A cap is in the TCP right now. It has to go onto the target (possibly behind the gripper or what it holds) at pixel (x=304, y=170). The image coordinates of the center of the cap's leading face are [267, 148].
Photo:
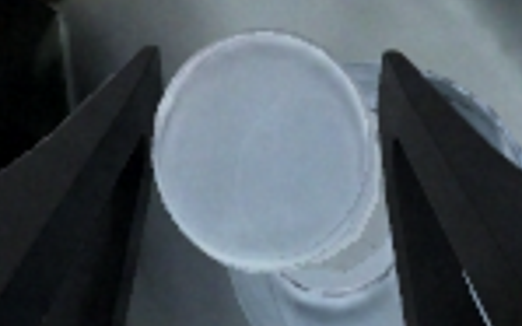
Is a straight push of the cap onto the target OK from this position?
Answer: No. Swing the cap's rear end 24° left and 9° up in the image, pivoting on its leading end. Then push it straight on.
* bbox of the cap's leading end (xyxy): [162, 45, 371, 273]
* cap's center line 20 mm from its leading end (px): [270, 135]
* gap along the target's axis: 20.0 mm
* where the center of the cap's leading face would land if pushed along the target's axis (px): [302, 171]
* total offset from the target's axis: 0.5 mm
